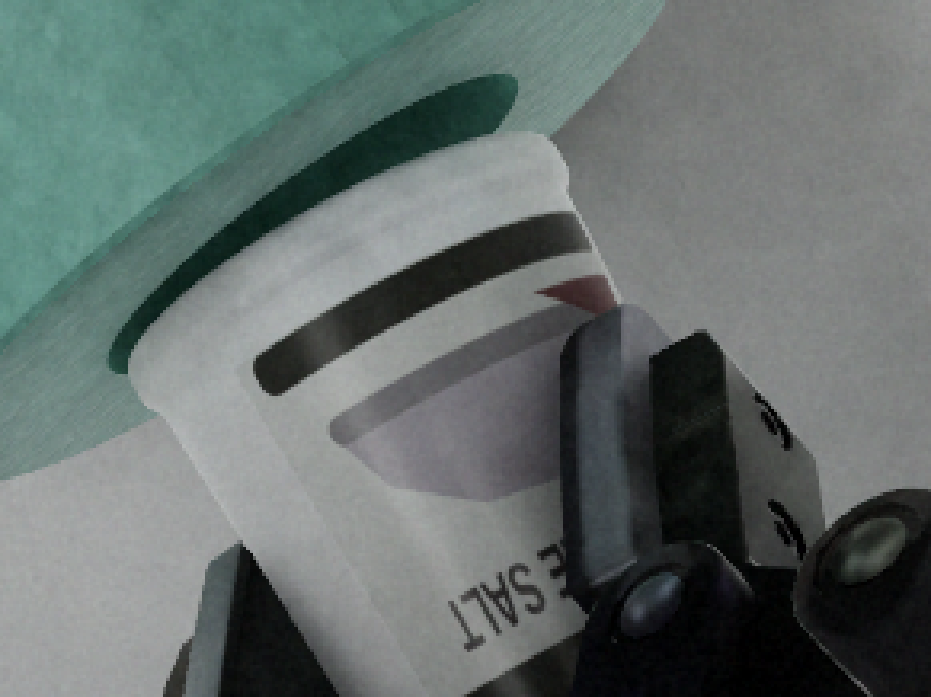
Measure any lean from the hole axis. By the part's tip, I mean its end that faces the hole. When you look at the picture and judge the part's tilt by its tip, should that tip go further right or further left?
The tip should go further left.

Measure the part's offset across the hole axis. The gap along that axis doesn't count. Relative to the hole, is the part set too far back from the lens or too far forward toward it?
Too far back from the lens, 3.2 mm.

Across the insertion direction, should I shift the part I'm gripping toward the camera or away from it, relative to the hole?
I should shift it toward the camera.

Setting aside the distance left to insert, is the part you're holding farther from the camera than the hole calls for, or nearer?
Farther
